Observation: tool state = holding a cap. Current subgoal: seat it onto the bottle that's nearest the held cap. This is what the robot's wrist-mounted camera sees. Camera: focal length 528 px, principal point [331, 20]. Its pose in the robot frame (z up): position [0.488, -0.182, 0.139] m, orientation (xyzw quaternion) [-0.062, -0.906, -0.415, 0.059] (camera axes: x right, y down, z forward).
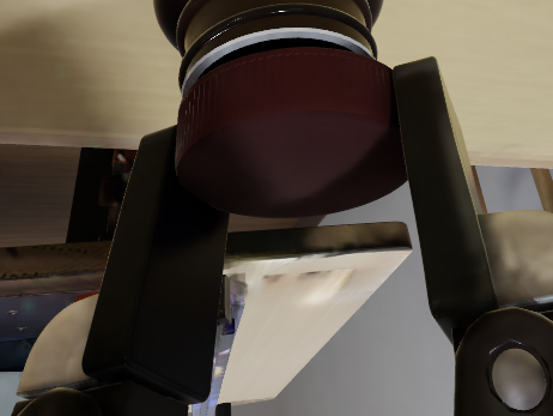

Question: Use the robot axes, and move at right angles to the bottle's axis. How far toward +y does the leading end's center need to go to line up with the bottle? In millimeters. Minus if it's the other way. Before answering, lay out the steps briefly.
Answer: Move to the right ≈ -1.9 mm, along [-1.00, 0.05, 0.00]
Move away from the viewer ≈ -3.0 mm, along [0.05, 1.00, 0.00]
y: -1.9 × 0.05 + -3.0 × 1.0 = -3.1 mm
Final answer: -3.1
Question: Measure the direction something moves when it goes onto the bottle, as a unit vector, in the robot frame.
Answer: [0.00, 0.00, -1.00]
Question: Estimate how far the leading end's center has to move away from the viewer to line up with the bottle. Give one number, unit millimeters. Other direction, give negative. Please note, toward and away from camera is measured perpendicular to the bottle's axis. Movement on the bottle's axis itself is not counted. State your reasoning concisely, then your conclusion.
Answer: Leading end at [297, 117], bottle at [284, 95]
Gap along the axis ≈ 3.1 mm
Pushed straight on, it lands at [295, 102]
Its miss has a component of 9.2 px away from the viewer
Scale that way ≈ 3.04 px/mm
Offset = 9.2 / 3.04 = 3.0 mm
Final answer: -3.0
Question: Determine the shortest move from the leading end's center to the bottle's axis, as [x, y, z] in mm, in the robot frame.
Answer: [1.7, -3.1, 0.0]
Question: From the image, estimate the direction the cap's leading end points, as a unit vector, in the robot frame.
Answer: [-0.07, 0.00, -1.00]
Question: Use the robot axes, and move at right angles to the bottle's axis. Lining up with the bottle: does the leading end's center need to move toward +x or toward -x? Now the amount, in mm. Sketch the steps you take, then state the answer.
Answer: Move to the right ≈ -1.9 mm, along [-1.00, 0.05, 0.00]
Move away from the viewer ≈ -3.0 mm, along [0.05, 1.00, 0.00]
x: -1.9 × -1.0 + -3.0 × 0.05 = 1.8 mm
Final answer: +x, 1.8 mm
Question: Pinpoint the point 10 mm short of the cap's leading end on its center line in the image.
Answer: [300, 170]
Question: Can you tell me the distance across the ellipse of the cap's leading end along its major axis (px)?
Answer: 234 px
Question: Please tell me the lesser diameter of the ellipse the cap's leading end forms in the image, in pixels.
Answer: 122 px
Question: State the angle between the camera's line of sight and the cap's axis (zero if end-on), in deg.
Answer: 60°
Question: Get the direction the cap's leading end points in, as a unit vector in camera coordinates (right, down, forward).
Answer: [-0.09, -0.76, 0.65]
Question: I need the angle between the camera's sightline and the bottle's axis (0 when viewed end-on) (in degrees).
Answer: 57°
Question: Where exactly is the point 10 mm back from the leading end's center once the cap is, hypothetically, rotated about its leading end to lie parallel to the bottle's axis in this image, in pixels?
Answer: [304, 169]
